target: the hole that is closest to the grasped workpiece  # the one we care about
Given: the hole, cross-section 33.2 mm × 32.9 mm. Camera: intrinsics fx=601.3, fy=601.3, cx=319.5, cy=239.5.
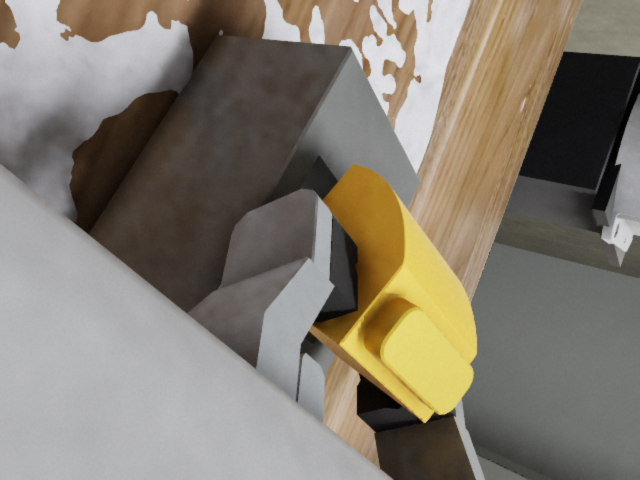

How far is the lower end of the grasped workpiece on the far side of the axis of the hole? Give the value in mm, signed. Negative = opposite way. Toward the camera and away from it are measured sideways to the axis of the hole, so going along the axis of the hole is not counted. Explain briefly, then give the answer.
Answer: Leading end at (344, 265), hole at (316, 255)
Gap along the axis ≈ 8.9 mm
Pushed straight in, it lands at (312, 254)
Its miss has a component of 4.2 px closer to the camera
Scale that way ≈ 2.47 px/mm
Offset = 4.2 / 2.47 = 1.7 mm
=> -1.7
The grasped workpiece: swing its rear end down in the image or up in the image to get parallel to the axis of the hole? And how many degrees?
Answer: up, 7 degrees
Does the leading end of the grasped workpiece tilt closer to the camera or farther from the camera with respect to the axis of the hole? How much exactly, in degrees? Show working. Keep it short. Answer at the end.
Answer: If it were straight, the grasped workpiece would be seen about 59° from end-on
It's seen about 42° from end-on
Its rear end leans 59 - 42 = 17° closer to the camera, so its leading end points farther from the camera
=> farther, 17 degrees
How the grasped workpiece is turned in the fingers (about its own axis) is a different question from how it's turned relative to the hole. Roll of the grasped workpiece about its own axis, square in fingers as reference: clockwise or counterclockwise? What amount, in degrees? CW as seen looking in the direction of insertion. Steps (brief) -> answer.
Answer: Across its leading end, its midline runs from (298, 321) to (389, 210)
Square in the fingers, that would run from (297, 321) to (390, 211)
So it's rolled about 1° counterclockwise
=> counterclockwise, 1 degree
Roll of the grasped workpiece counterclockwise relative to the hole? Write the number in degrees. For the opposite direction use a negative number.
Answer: -4
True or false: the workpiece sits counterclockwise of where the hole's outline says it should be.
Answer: False.
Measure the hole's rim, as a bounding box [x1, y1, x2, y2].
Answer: [243, 154, 372, 344]
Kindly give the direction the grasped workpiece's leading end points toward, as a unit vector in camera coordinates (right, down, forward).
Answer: [-0.56, -0.29, 0.77]
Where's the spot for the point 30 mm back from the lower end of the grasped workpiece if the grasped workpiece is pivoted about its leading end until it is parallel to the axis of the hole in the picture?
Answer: (475, 308)
